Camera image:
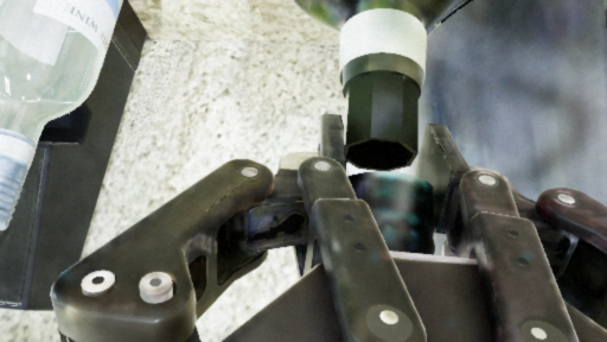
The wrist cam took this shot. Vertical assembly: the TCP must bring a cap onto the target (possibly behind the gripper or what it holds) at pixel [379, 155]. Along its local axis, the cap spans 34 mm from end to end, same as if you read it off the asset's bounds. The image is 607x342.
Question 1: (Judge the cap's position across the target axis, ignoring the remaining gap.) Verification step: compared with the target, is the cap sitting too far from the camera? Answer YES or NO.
NO

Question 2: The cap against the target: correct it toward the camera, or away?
away

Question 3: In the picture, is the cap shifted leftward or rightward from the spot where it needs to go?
It's shifted rightward.

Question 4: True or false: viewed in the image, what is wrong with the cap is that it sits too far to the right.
True
